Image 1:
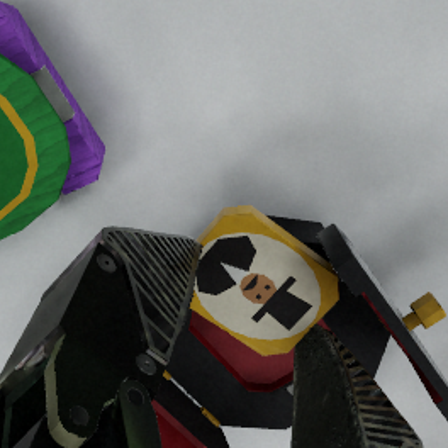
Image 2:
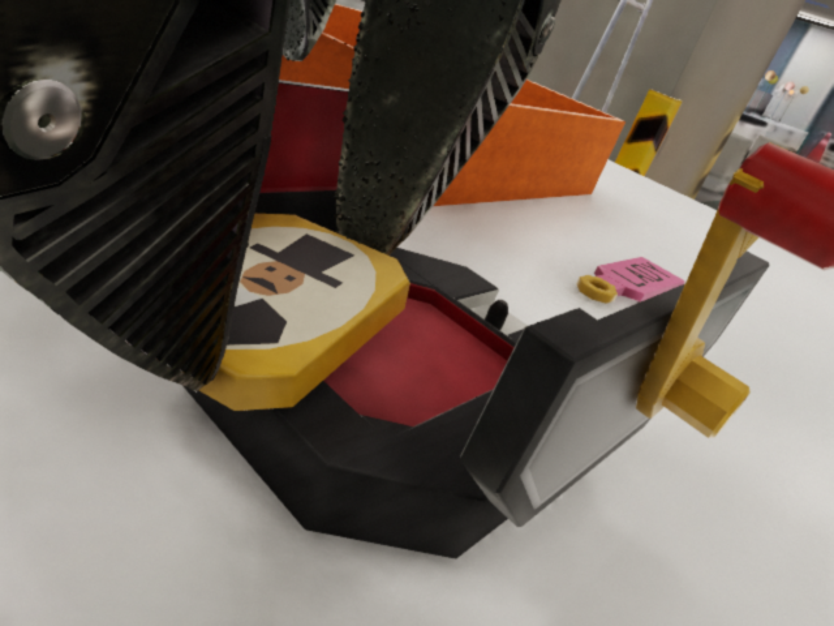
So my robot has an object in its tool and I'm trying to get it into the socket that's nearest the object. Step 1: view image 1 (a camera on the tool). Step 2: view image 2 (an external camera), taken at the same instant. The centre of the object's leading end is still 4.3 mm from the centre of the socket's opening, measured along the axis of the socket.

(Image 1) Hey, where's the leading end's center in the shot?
[256, 277]

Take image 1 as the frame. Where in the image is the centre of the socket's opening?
[265, 336]

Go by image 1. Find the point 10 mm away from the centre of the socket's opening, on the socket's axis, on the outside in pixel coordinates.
[268, 355]

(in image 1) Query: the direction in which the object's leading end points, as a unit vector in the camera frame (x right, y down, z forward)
[-0.07, -0.34, 0.94]

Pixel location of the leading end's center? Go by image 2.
[269, 310]

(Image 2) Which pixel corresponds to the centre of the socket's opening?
[406, 338]

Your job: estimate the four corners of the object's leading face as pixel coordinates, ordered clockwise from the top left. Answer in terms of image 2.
[81, 325], [271, 232], [417, 298], [266, 431]

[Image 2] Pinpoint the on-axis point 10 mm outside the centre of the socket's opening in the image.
[420, 297]

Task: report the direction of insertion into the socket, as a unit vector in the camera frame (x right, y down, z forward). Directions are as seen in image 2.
[-0.30, 0.83, 0.47]

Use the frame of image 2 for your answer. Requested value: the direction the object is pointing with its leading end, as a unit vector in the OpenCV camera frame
[-0.19, 0.82, 0.55]

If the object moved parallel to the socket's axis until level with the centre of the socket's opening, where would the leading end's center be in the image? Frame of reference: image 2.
[265, 329]

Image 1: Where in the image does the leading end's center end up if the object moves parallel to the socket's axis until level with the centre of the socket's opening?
[255, 269]

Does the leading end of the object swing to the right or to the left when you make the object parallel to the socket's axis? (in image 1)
Left

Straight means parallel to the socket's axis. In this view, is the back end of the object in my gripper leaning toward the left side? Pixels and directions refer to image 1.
Yes

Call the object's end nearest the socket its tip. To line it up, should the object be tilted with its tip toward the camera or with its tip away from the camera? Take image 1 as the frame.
Tilt it 8° with its tip toward the camera.

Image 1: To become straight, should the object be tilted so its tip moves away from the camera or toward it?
It should be tilted so its tip moves toward the camera.

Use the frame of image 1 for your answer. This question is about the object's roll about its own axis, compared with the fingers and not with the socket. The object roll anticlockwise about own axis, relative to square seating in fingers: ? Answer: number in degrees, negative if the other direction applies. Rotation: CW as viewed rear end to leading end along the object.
1

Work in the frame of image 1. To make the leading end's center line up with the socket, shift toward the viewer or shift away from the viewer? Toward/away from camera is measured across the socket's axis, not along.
Away

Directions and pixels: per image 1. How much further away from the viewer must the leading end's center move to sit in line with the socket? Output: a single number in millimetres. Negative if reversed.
29

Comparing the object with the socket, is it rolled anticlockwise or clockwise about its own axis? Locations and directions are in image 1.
Anticlockwise

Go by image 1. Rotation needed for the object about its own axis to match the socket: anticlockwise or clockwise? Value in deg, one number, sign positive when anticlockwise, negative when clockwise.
-17

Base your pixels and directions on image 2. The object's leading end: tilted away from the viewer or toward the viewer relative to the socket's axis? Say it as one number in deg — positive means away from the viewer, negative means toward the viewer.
5

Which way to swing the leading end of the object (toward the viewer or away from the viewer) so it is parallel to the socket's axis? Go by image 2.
Toward
